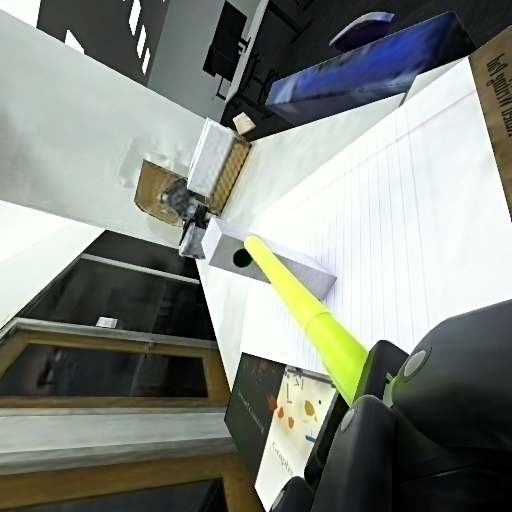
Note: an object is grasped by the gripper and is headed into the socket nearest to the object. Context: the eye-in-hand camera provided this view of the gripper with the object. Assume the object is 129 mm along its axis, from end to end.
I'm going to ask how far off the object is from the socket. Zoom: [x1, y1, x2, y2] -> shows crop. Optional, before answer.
[200, 190, 300, 290]
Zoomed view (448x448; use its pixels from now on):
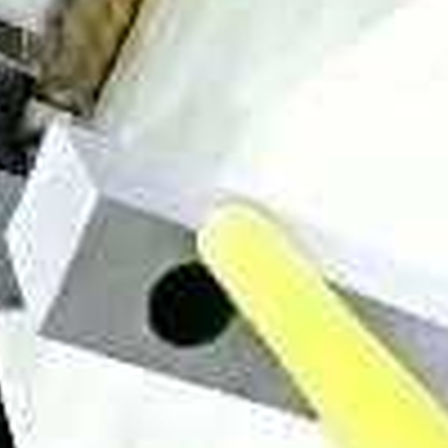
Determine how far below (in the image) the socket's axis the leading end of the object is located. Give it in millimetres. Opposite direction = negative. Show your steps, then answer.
Leading end at (228, 233), socket at (191, 306)
Gap along the axis ≈ 7.1 mm
Pushed straight in, it lands at (215, 217)
Its miss has a component of 85.6 px toward the top of the picture
Scale that way ≈ 5.97 px/mm
Offset = 85.6 / 5.97 = 14.3 mm
Final answer: -14.3
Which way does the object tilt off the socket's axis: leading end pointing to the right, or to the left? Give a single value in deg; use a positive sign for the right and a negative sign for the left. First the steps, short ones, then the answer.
Leading end at (228, 233)
30 mm back along its center line: (314, 338)
If it were straight, that would be at (299, 315)
The difference has a component of 16.9 px to the right
At about 7.71 px/mm, that's 16.9 / 7.71 = 2.2 mm
Its back end leans asin(2.2 / 30) = 4° that way, so its leading end points to the left
Final answer: -4
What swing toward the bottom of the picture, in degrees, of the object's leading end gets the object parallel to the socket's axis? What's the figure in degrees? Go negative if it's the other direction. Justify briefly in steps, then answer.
Leading end at (228, 233)
30 mm back along its center line: (314, 338)
If it were straight, that would be at (299, 315)
The difference has a component of 26.6 px toward the bottom of the picture
At about 7.34 px/mm, that's 26.6 / 7.34 = 3.6 mm
Its back end leans asin(3.6 / 30) = 7° that way, so its leading end points toward the top of the picture
Final answer: +7
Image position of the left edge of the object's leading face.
(194, 238)
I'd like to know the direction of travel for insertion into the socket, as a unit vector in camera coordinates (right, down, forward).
[-0.30, -0.39, 0.87]
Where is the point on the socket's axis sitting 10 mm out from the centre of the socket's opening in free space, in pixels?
(209, 332)
